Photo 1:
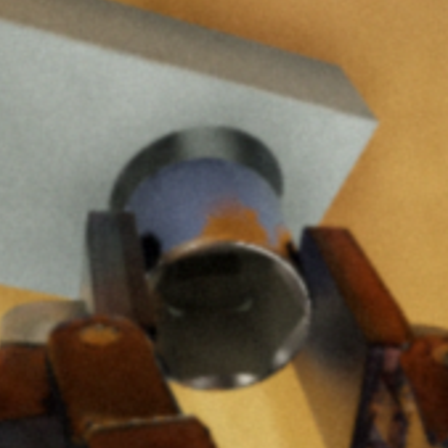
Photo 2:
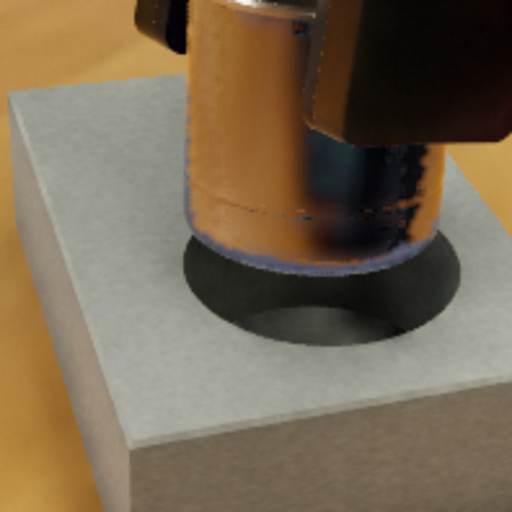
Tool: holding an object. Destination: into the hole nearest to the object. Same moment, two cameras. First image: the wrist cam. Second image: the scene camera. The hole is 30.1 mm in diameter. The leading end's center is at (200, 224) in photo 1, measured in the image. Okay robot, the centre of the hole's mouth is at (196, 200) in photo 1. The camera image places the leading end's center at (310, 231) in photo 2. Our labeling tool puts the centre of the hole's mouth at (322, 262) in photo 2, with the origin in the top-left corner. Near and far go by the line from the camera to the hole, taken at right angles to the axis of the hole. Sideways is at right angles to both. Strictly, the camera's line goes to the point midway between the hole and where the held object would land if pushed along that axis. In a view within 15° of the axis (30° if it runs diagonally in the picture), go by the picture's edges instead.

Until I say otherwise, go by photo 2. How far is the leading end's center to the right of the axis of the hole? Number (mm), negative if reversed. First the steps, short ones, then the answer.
Leading end at (310, 231), hole at (322, 262)
Gap along the axis ≈ 4.5 mm
Pushed straight in, it lands at (309, 266)
Its miss has a component of 13.3 px left
Scale that way ≈ 9.25 px/mm
Offset = 13.3 / 9.25 = 1.4 mm
=> -1.4

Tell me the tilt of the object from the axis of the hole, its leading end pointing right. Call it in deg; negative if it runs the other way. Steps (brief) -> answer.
Leading end at (310, 231)
10 mm back along its center line: (316, 142)
If it were straight, that would be at (314, 150)
The difference has a component of 0.7 px right
At about 9.63 px/mm, that's 0.7 / 9.63 = 0.1 mm
Its tail end leans asin(0.1 / 10) = 1° that way, so its leading end points left
=> -1

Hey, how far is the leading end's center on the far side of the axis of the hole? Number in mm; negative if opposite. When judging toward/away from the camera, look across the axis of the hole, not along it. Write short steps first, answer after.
Photo 2: leading end at (310, 231), hole at (322, 262)
Photo 1: leading end at (200, 224), hole at (196, 200)
Let g be the gap along the axis, d the offset away from photo 2's camera, and s the offset to the right in photo 2
s ≈ -1.4 mm
In photo 2 it looks 3.3 mm out along the axis: 0.83 g + 0.56 d = 3.3
In photo 1 it looks 4.0 mm out along the axis: 0.63 g - 0.68 d - 0.38 s = 4.0
Solving: g = 4.6 mm, d = -0.9 mm
=> -0.9

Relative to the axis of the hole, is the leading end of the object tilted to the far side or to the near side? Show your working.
If it were straight, the object would be seen about 57° from end-on
It's seen about 68° from end-on
Its tail end leans 68 - 57 = 11° to the far side, so its leading end points to the near side
=> near side
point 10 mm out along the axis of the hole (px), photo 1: (210, 236)
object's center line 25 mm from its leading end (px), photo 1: (218, 309)
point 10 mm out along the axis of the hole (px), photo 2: (327, 184)
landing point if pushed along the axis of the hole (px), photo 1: (194, 208)
